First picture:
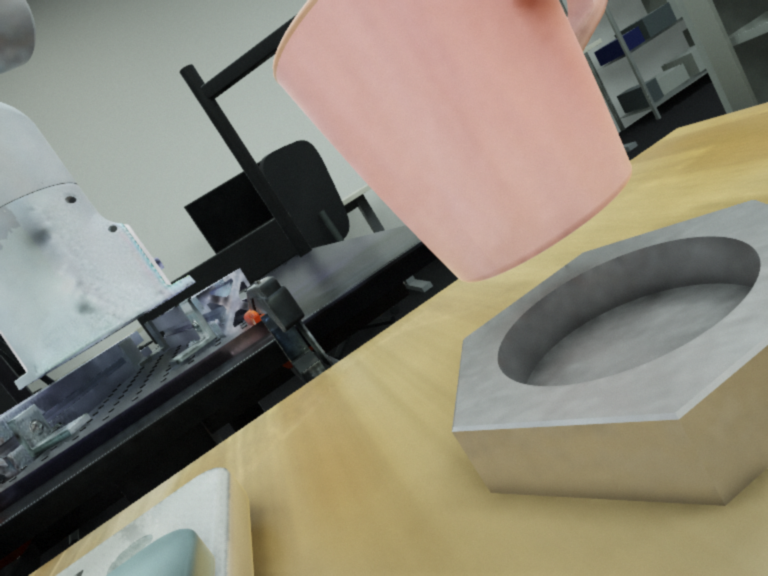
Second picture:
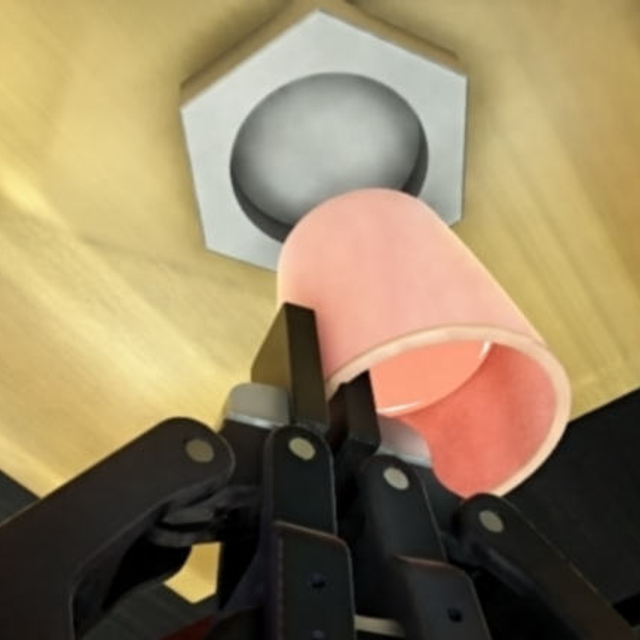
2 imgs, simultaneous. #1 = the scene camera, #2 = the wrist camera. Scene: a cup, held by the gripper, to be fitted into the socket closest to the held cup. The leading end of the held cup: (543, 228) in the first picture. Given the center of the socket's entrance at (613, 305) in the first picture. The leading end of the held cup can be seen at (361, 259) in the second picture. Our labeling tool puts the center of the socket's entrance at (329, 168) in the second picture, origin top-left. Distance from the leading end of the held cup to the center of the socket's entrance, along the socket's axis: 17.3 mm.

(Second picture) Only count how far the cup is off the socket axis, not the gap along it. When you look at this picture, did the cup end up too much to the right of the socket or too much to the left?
right
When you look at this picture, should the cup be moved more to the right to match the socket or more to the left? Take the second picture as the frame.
left
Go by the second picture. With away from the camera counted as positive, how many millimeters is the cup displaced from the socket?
20.3 mm
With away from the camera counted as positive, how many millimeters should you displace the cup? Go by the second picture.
-20.3 mm
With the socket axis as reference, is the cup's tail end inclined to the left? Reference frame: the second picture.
No
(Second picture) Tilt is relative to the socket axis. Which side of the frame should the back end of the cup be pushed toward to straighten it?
Left
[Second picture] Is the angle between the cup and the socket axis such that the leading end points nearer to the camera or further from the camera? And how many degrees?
Nearer, 3 deg
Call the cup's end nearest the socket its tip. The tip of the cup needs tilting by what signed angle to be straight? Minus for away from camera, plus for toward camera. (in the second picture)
-3°
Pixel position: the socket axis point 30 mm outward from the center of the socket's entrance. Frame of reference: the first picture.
(547, 183)
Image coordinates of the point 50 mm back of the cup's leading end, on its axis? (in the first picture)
(424, 54)
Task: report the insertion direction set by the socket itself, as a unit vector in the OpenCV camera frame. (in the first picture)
[0.52, 0.83, 0.19]
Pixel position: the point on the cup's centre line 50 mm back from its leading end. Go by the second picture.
(411, 387)
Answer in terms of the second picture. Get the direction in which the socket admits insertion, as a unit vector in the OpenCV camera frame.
[-0.09, -0.62, 0.78]
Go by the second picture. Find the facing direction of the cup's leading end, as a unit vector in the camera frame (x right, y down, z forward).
[-0.18, -0.64, 0.74]
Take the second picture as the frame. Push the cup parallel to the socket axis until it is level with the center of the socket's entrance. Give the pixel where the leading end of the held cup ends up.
(353, 226)
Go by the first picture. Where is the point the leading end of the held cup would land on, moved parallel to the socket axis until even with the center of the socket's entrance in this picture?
(575, 287)
